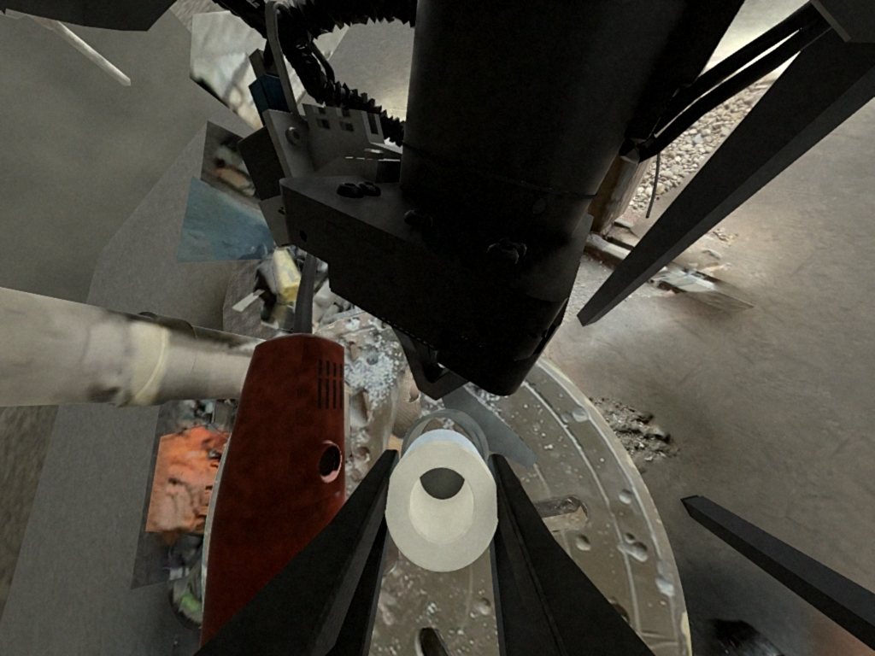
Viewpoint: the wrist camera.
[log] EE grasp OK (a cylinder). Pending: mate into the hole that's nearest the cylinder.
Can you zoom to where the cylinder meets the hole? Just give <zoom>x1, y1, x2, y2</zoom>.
<zoom>370, 370, 540, 540</zoom>
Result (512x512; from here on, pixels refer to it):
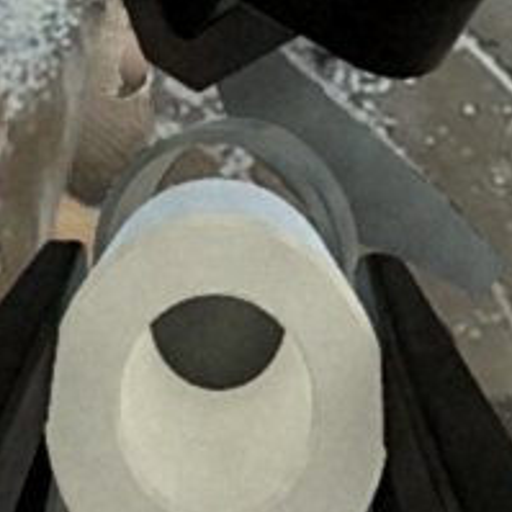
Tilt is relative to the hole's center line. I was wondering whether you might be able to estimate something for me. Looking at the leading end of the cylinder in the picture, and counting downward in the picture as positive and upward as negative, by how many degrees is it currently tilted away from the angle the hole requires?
+2°
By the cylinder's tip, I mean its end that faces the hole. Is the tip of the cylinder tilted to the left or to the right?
The tip is tilted to the left.
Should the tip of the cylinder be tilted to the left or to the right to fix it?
The tip should be tilted to the right.
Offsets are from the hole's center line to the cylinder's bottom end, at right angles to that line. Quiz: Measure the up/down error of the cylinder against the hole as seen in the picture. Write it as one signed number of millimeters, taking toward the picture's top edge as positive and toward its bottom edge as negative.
-3.6 mm
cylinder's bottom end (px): (217, 309)
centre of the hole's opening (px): (211, 264)
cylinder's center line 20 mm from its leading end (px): (216, 359)
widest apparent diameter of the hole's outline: 255 px
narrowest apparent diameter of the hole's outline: 219 px
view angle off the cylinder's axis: 15 deg
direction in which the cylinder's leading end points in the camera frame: [0.02, 0.26, 0.96]
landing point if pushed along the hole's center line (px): (231, 292)
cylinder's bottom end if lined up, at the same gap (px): (196, 279)
